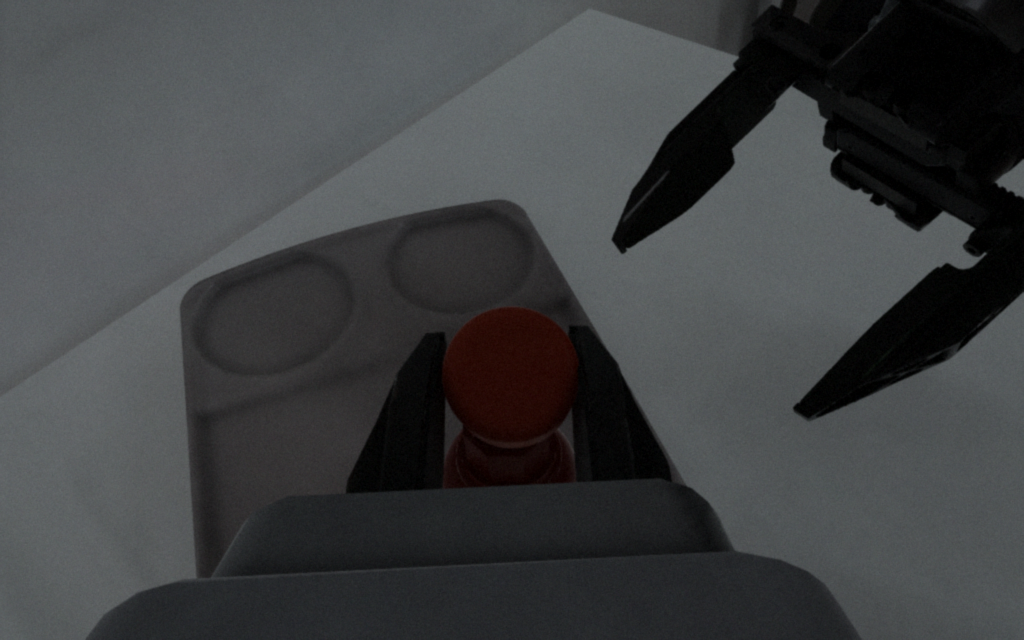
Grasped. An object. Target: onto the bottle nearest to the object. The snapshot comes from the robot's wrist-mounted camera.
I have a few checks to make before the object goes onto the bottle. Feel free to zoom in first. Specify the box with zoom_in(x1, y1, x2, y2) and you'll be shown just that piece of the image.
zoom_in(410, 290, 670, 550)
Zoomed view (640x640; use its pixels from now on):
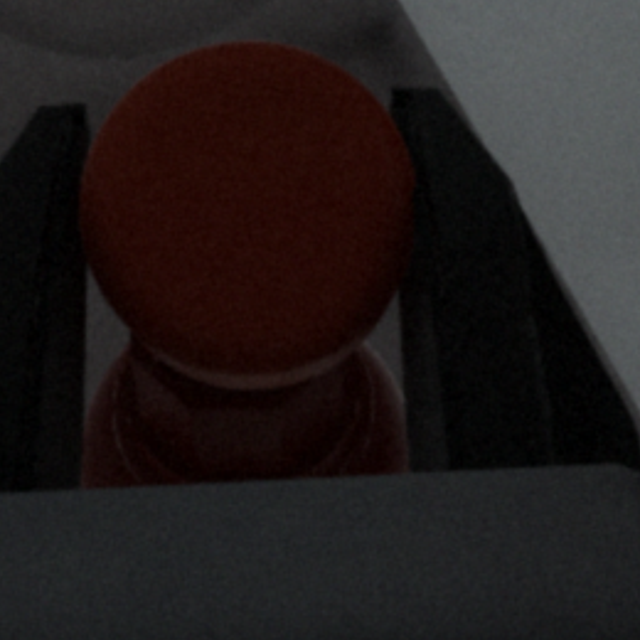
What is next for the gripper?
Tilt the object's tail end 24° away from the camera, pivoting on its lower end. Shift the object 0.0021 m left and 0.0030 m away from the camera. Then slide it straight on.
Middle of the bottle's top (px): (237, 312)
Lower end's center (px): (252, 235)
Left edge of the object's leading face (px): (100, 246)
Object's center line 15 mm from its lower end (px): (248, 208)
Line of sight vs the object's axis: 9°
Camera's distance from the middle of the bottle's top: 17.8 cm
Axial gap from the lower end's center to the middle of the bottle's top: 0.0197 m
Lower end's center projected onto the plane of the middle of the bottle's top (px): (258, 334)
